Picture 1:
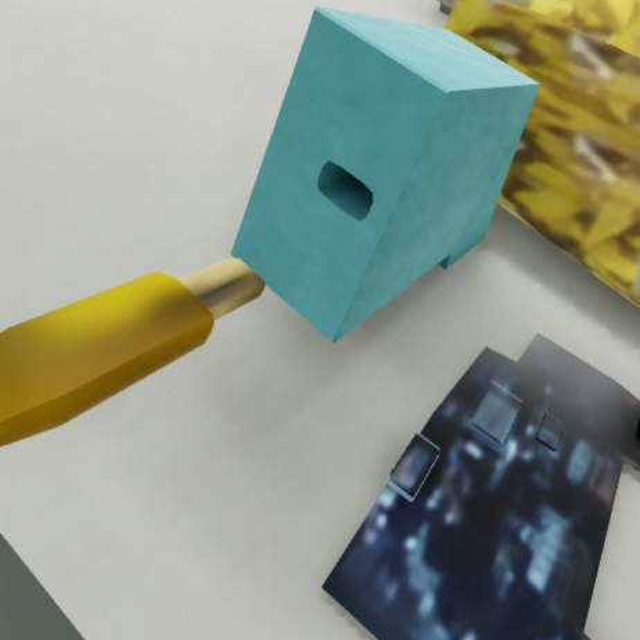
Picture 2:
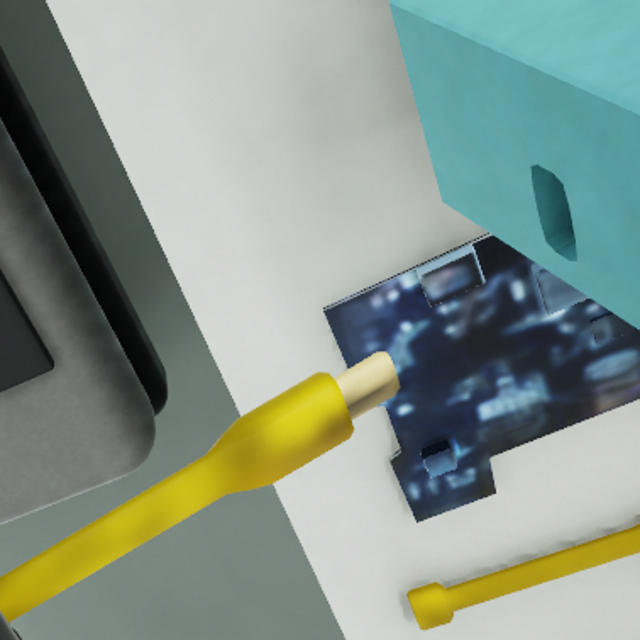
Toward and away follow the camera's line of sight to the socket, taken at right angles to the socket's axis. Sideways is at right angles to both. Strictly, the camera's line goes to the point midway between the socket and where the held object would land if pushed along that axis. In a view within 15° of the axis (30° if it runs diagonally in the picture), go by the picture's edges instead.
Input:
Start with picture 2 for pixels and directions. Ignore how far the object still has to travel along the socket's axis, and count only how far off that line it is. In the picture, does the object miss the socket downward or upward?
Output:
It misses downward in the picture.
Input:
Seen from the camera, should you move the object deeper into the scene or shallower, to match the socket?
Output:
Shallower
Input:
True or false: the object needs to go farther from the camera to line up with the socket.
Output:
False
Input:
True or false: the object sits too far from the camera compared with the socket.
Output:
True
